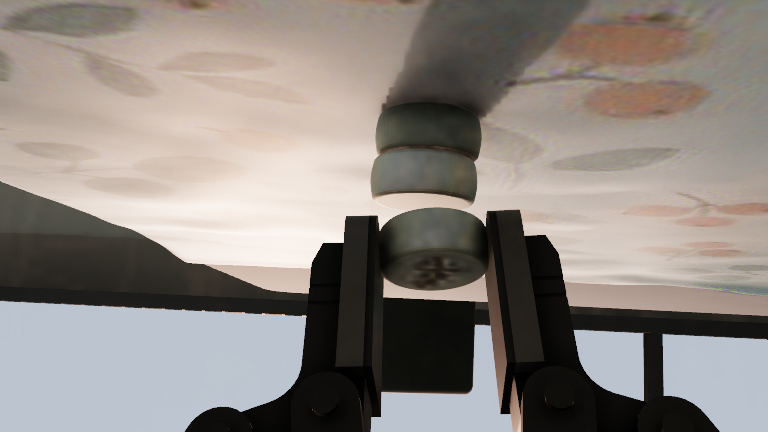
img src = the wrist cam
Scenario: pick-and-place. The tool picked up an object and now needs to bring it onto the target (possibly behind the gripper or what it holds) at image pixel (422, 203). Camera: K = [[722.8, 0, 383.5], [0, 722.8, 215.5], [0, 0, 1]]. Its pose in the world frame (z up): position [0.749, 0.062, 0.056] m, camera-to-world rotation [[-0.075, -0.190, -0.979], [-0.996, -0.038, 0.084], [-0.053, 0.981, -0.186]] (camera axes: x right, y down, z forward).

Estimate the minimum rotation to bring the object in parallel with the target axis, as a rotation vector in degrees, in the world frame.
[-5, -17, 0]
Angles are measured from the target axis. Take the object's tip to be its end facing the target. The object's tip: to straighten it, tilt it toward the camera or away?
Toward, by 17°.
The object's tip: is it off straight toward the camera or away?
Away, by 17°.
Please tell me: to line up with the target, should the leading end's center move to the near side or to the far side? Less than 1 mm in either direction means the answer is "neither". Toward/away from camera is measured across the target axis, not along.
Far side
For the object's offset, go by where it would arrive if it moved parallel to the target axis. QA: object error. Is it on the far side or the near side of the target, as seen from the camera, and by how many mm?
Near side, 4.8 mm
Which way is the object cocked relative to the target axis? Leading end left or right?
Left
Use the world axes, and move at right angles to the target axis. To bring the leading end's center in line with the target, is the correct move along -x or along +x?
-x
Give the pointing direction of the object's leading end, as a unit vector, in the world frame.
[-0.29, 0.09, -0.95]
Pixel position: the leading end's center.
(432, 230)
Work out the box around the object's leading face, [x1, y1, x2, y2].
[378, 204, 486, 253]
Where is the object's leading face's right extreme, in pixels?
(486, 229)
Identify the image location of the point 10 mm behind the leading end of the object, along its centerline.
(434, 271)
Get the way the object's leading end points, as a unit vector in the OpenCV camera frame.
[-0.02, -0.88, 0.47]
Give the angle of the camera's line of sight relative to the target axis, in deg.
78
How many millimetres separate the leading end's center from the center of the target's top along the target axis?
7.1 mm
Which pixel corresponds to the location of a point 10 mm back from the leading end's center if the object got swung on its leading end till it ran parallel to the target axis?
(430, 275)
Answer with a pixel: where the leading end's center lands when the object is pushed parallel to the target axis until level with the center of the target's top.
(433, 199)
